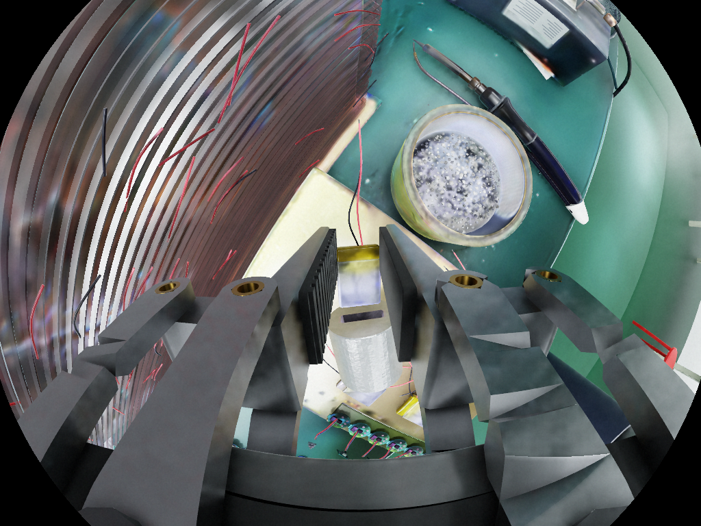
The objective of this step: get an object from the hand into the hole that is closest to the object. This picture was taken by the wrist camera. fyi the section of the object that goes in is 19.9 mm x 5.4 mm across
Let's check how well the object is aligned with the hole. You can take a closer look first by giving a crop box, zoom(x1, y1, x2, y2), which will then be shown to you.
zoom(240, 90, 480, 330)
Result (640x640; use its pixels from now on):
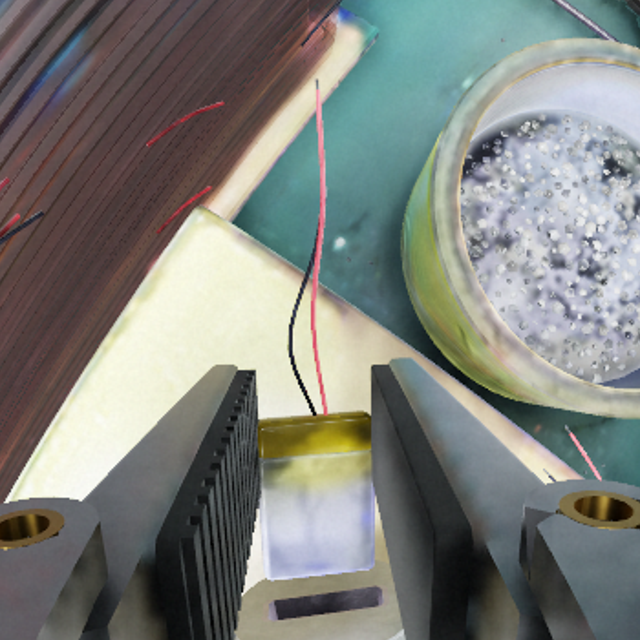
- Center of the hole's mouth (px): (325, 603)
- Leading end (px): (318, 570)
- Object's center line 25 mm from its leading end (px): (314, 439)
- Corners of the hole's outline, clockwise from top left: (269, 600), (380, 585), (384, 605), (267, 621)
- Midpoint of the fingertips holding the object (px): (315, 428)
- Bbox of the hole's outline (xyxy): [267, 585, 384, 621]
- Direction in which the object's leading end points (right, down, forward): [0.04, 0.94, 0.34]
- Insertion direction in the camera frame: [0.16, 0.93, 0.33]
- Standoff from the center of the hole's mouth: 8 mm
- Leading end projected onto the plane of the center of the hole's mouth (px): (325, 607)
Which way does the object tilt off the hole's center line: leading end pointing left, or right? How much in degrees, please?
Left, 7.0°
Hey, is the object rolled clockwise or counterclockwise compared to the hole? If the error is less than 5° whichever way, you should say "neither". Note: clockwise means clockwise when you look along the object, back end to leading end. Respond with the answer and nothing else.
Counterclockwise
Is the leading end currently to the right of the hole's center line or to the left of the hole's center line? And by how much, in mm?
0 mm
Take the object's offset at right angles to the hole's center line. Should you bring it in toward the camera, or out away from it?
Out away from it
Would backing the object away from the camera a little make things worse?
No
